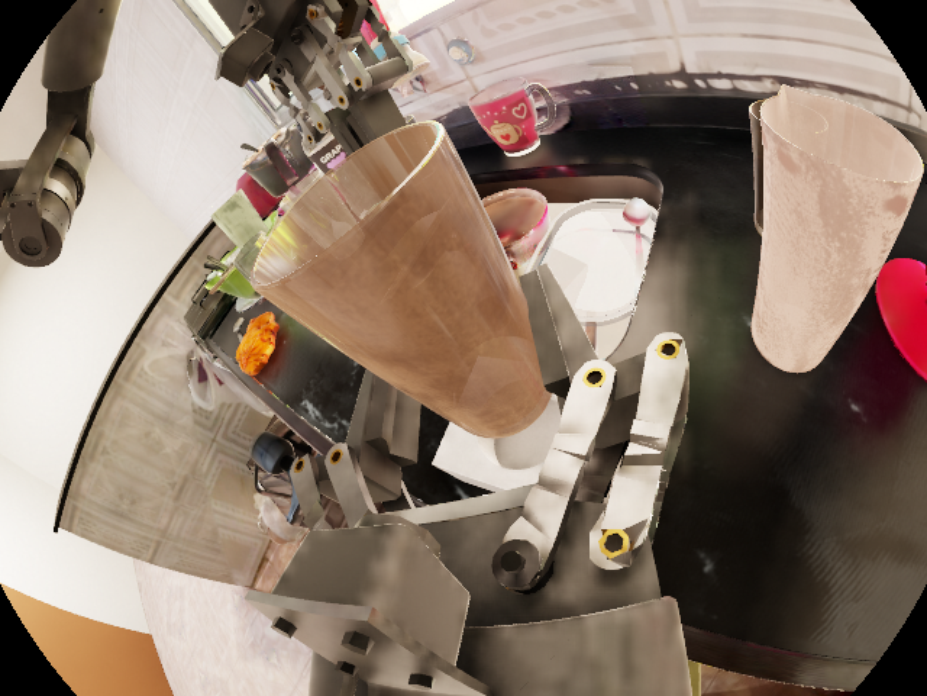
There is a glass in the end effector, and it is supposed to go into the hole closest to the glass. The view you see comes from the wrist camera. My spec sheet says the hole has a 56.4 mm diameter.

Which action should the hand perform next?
Shift the glass 5.8 mm left and 2.5 mm up in the image. Then slide it straight in.
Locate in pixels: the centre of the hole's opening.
x=521, y=422
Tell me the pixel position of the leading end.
x=502, y=387
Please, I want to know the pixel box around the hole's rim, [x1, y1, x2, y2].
[476, 379, 569, 469]
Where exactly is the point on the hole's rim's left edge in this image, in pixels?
x=476, y=431
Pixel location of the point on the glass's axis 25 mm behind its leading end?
x=478, y=360
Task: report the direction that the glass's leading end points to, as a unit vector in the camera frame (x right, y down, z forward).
[0.46, 0.53, 0.72]
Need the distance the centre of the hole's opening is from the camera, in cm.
20.8 cm
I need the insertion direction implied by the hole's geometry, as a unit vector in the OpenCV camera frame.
[0.45, 0.54, 0.72]
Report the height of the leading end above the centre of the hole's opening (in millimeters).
46.1
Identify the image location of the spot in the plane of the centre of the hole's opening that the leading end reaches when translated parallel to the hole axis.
x=531, y=424
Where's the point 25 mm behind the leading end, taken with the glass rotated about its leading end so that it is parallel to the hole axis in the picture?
x=479, y=359
